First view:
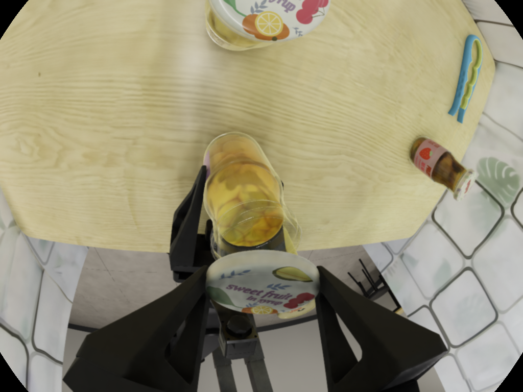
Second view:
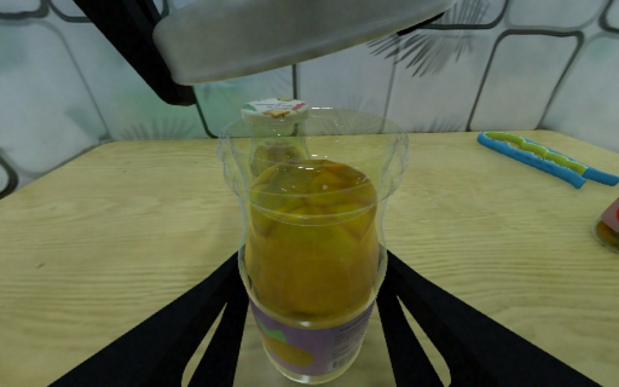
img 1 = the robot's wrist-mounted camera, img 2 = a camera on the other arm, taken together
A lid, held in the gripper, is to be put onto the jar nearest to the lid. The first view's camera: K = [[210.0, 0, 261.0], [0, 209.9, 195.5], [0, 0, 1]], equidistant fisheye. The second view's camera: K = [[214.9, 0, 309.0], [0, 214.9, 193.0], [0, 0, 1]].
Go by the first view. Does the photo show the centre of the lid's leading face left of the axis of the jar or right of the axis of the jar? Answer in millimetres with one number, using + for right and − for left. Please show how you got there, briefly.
Leading end at (262, 282), jar at (259, 249)
Gap along the axis ≈ 20.7 mm
Pushed straight on, it lands at (254, 252)
Its miss has a component of 5.5 px left
Scale that way ≈ 1.7 px/mm
Offset = 5.5 / 1.7 = 3.2 mm
=> -3.2
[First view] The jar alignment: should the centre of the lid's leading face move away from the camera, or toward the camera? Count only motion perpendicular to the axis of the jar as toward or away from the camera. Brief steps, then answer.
The first view: leading end at (262, 282), jar at (259, 249)
The second view: leading end at (303, 39), jar at (313, 125)
Let g be the gap along the axis, d the offset away from the first view's camera, and s the offset to the right in the first view
s ≈ -3.2 mm
In the first view it looks 17.3 mm out along the axis: 0.8 g + 0.59 d + 0.01 s = 17.3
In the second view it looks 18.9 mm out along the axis: 0.95 g - 0.27 d + 0.14 s = 18.9
Solving: g = 20.7 mm, d = 1.3 mm
=> toward
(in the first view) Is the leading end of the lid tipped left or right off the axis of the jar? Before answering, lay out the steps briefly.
Leading end at (262, 282)
10 mm back along its center line: (262, 299)
If it were straight, that would be at (267, 298)
The difference has a component of 4.9 px left
At about 1.99 px/mm, that's 4.9 / 1.99 = 2.5 mm
Its rear end leans asin(2.5 / 10) = 14° that way, so its leading end points right
=> right
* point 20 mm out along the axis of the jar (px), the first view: (268, 278)
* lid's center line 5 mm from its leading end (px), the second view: (298, 12)
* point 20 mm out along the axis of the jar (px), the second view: (313, 43)
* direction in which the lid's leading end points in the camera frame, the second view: [0.23, 0.74, 0.63]
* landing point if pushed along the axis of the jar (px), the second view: (304, 128)
